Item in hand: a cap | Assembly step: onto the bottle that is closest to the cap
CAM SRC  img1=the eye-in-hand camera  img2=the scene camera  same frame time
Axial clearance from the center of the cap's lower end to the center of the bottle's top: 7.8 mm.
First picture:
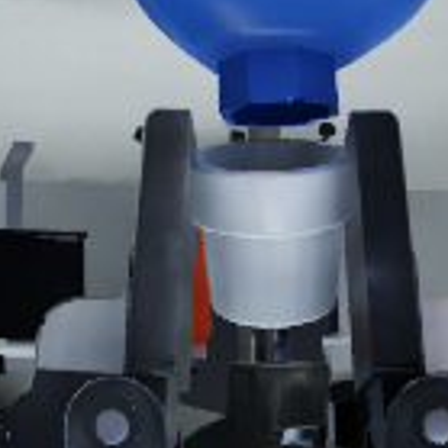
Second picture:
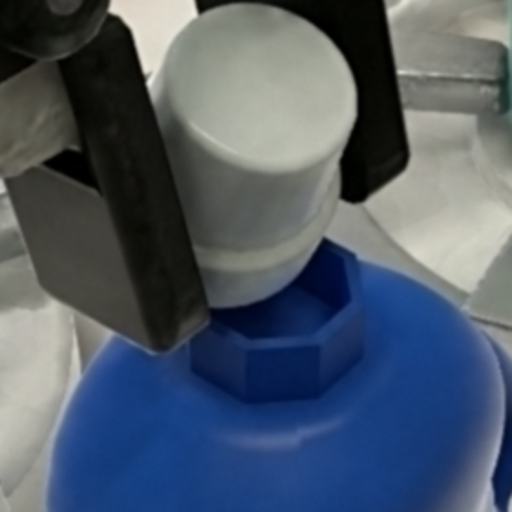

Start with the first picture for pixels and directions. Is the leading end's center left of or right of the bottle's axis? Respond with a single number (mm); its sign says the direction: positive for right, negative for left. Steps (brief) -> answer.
Leading end at (269, 153), bottle at (280, 114)
Gap along the axis ≈ 7.8 mm
Pushed straight on, it lands at (267, 102)
Its miss has a component of 12.4 px left
Scale that way ≈ 6.53 px/mm
Offset = 12.4 / 6.53 = 1.9 mm
=> -1.9
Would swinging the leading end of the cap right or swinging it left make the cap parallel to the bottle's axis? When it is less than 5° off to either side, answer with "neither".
neither
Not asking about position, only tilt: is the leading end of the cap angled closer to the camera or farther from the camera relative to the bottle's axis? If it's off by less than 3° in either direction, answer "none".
closer
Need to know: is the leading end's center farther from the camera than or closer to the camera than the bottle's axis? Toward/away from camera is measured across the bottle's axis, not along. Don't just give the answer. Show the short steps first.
The first picture: leading end at (269, 153), bottle at (280, 114)
The second picture: leading end at (202, 203), bottle at (272, 284)
Let g be the gap along the axis, d the offset away from the first picture's camera, and s the offset to the right in the first picture
s ≈ -1.9 mm
In the first picture it looks 5.6 mm out along the axis: 0.97 g + 0.23 d = 5.6
In the second picture it looks -7.4 mm across the axis (right is positive): 0.73 d + 0.68 s = -7.4
Solving: g = 7.8 mm, d = -8.4 mm
=> closer
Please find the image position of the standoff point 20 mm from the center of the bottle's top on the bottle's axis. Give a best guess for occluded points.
(286, 241)
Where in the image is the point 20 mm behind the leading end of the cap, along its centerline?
(274, 282)
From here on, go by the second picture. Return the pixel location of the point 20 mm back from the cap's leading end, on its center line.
(253, 101)
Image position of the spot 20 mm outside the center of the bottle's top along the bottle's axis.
(273, 141)
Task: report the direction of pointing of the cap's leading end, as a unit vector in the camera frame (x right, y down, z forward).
[-0.19, 0.46, 0.87]
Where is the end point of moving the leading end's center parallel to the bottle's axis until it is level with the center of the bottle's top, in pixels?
(203, 256)
